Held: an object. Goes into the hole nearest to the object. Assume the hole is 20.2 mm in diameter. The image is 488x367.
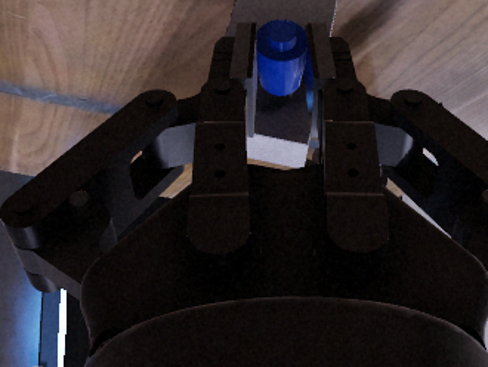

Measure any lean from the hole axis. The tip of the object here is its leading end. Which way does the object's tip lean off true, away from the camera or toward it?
Toward
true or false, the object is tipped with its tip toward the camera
true
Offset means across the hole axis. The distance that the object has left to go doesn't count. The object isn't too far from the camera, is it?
Yes, it is.
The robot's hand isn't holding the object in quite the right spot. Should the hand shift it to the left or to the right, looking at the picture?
It should shift it to the left.
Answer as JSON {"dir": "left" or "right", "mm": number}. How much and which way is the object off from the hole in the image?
{"dir": "right", "mm": 5}
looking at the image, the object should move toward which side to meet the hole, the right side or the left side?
the left side
